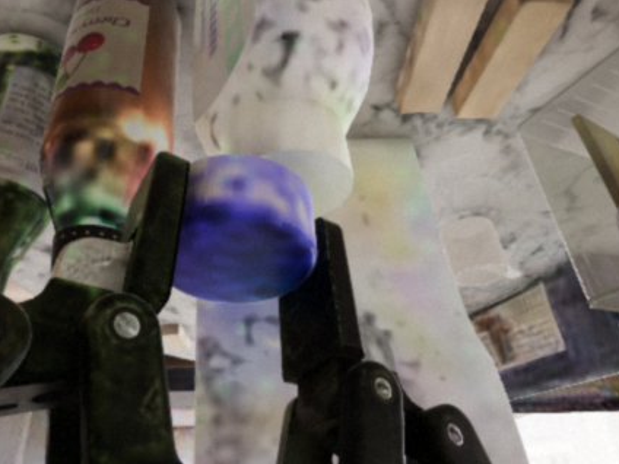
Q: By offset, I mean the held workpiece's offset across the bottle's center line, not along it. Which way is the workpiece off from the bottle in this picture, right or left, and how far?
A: Left, 14 mm

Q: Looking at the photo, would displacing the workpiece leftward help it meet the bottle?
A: No

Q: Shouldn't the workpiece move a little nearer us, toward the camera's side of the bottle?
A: No

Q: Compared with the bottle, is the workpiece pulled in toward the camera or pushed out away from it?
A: Pulled in

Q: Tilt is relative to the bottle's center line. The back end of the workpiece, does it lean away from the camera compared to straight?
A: No

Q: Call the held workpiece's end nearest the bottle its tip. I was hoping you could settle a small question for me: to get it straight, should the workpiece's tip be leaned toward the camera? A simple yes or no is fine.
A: Yes

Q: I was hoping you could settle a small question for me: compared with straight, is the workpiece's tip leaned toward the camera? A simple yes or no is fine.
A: No

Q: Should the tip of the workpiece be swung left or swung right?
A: It should be swung left.
